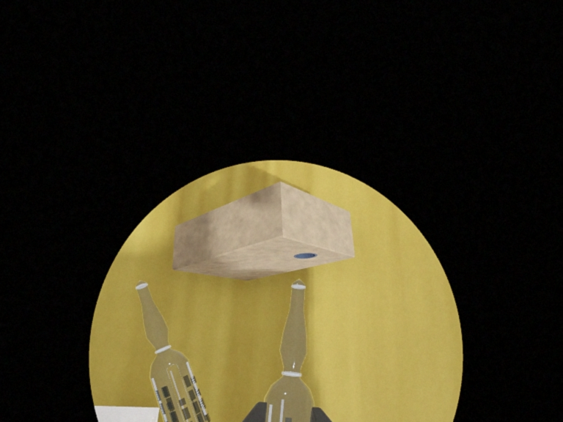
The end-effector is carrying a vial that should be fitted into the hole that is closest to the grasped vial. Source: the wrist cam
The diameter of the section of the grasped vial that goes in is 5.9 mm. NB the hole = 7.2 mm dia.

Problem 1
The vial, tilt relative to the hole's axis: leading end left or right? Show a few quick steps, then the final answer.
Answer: Leading end at (299, 278)
30 mm back along its center line: (292, 367)
If it were straight, that would be at (304, 367)
The difference has a component of 12.1 px left
At about 2.98 px/mm, that's 12.1 / 2.98 = 4.1 mm
Its tail end leans asin(4.1 / 30) = 8° that way, so its leading end points right
=> Right
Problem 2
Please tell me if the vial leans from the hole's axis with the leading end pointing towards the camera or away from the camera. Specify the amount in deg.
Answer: Towards, 1 degree
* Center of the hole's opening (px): (305, 255)
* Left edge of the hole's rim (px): (295, 256)
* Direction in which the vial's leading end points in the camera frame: [0.09, -0.94, 0.33]
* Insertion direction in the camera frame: [-0.04, -0.93, 0.35]
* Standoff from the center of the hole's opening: 8.2 mm
